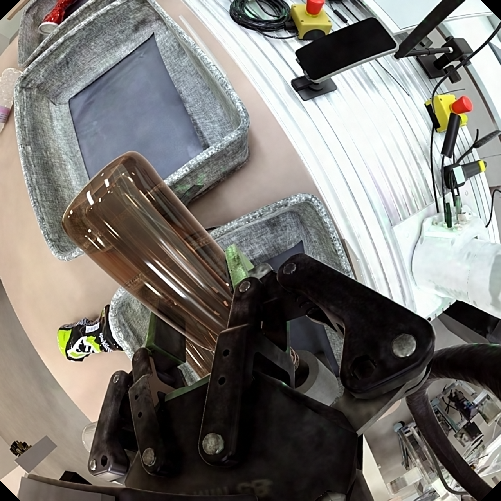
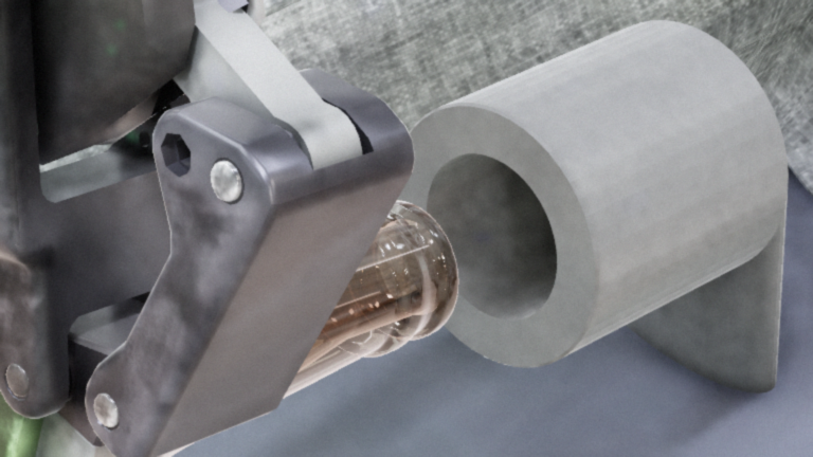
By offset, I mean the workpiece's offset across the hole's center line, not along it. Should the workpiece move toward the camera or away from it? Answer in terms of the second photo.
toward

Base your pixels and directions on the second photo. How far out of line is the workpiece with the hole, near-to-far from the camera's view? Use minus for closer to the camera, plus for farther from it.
+3.0 mm

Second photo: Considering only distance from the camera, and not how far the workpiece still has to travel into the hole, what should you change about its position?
Move it closer to the camera

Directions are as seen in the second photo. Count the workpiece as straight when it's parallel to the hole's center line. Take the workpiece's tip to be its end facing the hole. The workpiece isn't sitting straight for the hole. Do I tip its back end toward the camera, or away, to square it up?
Away

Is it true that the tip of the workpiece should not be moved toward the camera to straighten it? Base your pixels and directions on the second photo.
No

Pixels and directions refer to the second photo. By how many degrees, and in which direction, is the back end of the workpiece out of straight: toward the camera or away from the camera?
3°, toward the camera

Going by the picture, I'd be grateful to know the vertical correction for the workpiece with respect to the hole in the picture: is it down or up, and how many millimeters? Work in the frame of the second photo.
Down, 1.3 mm

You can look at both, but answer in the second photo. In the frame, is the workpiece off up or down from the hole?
up

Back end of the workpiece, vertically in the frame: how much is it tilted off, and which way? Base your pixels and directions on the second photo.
5°, up

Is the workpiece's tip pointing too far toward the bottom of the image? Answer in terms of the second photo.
Yes

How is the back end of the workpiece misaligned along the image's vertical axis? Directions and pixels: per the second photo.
Tilted up
